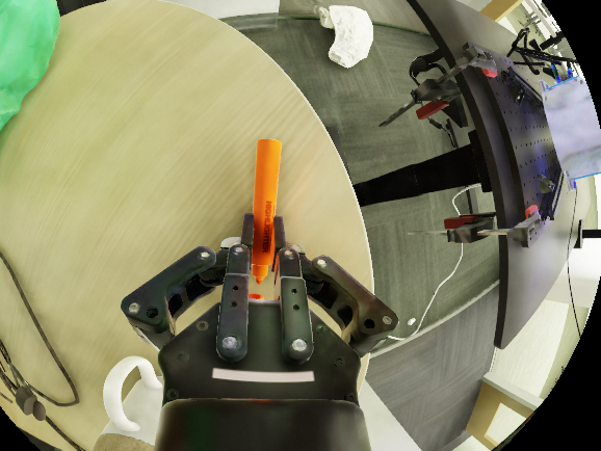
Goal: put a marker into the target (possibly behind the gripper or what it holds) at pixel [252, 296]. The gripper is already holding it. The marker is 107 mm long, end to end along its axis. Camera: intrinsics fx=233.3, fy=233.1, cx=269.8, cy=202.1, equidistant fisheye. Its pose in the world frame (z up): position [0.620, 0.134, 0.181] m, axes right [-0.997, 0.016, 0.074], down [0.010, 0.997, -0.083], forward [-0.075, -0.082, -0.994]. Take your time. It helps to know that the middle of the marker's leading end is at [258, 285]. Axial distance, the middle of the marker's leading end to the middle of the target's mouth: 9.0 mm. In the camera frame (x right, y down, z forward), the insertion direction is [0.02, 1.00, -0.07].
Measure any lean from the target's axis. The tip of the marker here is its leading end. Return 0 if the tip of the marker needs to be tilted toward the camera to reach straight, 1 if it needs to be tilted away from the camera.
0
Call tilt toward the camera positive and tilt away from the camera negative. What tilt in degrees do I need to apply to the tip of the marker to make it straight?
+5°
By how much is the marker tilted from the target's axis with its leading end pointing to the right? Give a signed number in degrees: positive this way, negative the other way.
-5
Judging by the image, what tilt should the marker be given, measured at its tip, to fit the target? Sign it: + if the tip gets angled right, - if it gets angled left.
5°
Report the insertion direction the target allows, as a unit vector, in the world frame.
[0.00, 1.00, -0.01]
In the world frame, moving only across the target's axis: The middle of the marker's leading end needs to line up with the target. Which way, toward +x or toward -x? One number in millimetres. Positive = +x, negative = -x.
+4.7
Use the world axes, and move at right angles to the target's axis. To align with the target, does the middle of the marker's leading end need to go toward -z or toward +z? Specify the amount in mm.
Hard to tell from this view: somewhere between 2.0 mm -z and 9.0 mm +z. I'd look again from closer, or from another side.
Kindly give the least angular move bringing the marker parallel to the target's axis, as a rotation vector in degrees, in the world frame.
[5, 0, 5]
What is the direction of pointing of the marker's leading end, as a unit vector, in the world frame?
[0.08, 0.99, -0.09]
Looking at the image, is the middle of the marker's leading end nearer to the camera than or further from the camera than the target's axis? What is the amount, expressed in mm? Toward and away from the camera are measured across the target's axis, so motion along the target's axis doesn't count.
Can't tell exactly from this view: somewhere between 3.0 mm nearer and 8.0 mm further. I'd look again from closer, or from another side.
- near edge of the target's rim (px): [252, 299]
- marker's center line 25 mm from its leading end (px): [260, 253]
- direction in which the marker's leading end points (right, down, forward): [-0.07, 1.00, 0.01]
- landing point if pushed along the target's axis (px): [259, 296]
